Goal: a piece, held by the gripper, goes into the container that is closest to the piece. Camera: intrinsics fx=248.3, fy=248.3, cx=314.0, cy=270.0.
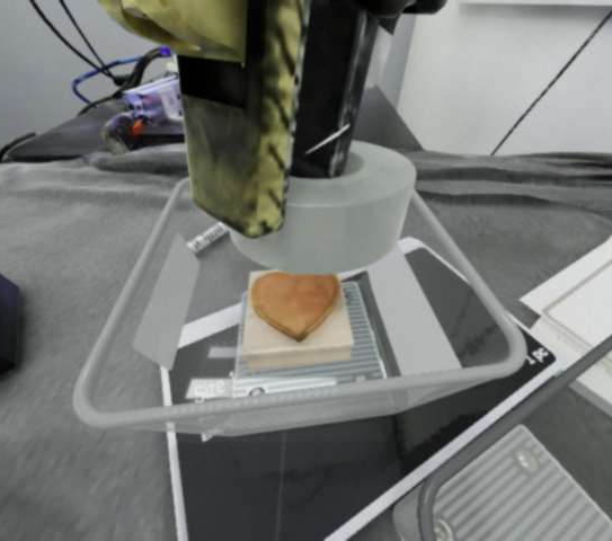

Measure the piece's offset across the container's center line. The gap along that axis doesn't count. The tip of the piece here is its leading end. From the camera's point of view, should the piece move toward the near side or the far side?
Toward the near side.

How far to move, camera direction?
3.0 mm toward the camera.

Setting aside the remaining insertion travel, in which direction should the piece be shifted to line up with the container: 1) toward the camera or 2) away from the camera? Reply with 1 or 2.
1

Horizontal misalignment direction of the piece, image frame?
right

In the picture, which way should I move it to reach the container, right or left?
left

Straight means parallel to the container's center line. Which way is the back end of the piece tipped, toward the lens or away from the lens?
Away from the lens

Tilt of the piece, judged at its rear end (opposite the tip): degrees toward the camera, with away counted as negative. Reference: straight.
-7°

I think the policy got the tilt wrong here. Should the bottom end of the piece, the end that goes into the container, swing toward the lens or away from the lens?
away
